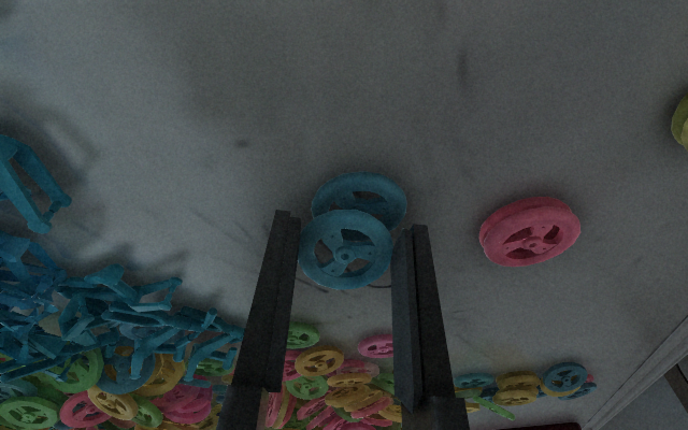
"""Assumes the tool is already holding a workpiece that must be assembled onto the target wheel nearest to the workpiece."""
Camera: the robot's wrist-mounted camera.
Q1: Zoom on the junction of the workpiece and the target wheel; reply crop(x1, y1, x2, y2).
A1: crop(240, 140, 430, 330)
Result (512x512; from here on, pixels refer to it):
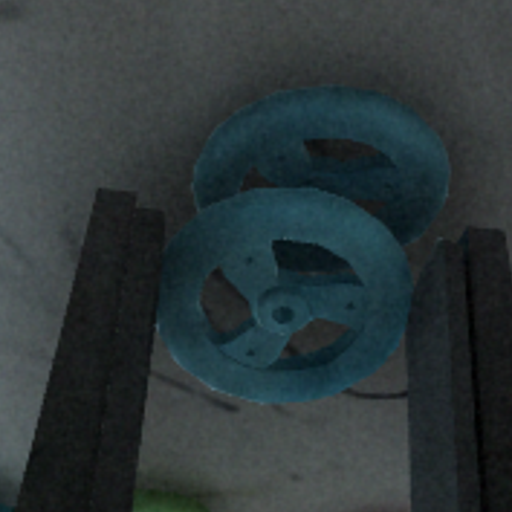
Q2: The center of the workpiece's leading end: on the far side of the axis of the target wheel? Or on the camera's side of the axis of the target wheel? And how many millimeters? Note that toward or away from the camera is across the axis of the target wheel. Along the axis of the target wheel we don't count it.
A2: 7 mm to the far side
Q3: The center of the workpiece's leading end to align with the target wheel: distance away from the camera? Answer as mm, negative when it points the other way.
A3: -7
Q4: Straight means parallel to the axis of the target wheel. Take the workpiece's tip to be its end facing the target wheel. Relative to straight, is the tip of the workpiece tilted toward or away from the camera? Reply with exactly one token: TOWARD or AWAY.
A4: AWAY
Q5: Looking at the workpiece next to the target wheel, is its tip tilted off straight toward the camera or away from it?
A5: Its tip is tilted off away from the camera.
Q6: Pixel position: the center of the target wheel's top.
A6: (323, 203)
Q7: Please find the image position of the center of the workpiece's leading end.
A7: (281, 288)
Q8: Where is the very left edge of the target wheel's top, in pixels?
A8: (196, 211)
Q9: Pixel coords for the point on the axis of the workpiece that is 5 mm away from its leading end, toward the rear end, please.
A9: (283, 315)
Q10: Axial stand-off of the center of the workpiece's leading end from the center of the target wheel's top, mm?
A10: 7 mm
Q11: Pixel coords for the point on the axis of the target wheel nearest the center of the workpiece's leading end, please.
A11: (326, 247)
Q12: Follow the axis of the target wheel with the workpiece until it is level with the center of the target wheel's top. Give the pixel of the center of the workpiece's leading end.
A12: (280, 245)
